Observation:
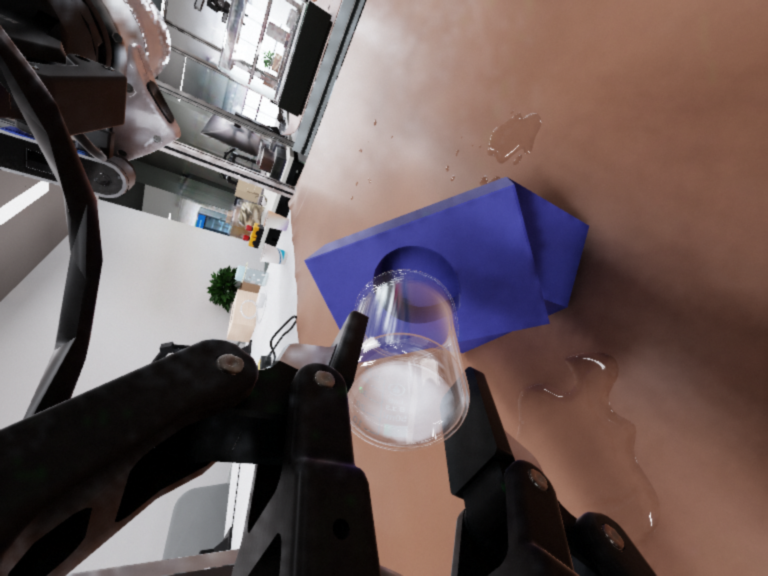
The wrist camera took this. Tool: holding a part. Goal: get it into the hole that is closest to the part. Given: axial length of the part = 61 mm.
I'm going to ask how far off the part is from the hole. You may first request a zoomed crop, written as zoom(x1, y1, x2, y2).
zoom(250, 220, 500, 470)
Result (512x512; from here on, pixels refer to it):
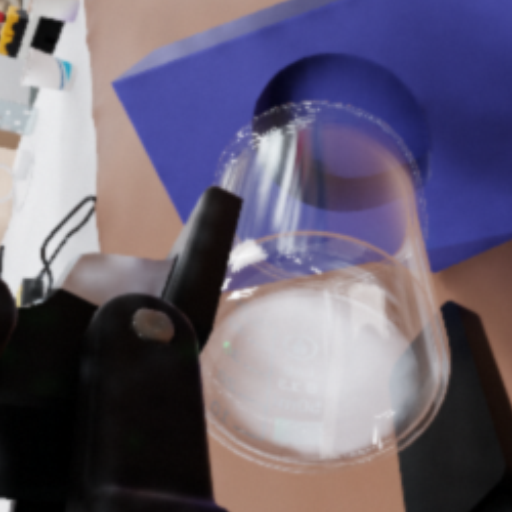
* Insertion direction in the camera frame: [0.22, -0.42, 0.88]
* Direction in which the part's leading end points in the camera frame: [0.08, -0.40, 0.91]
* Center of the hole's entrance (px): [342, 141]

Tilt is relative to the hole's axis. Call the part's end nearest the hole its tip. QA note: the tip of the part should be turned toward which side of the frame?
Right

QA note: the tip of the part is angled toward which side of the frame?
Left

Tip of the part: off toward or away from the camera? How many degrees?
Away, 4°

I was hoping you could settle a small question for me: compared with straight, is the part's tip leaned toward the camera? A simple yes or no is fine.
No
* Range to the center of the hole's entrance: 18.4 cm
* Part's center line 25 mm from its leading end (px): [322, 260]
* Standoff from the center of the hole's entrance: 33.5 mm
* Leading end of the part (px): [323, 200]
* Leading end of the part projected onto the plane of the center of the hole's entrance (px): [341, 140]
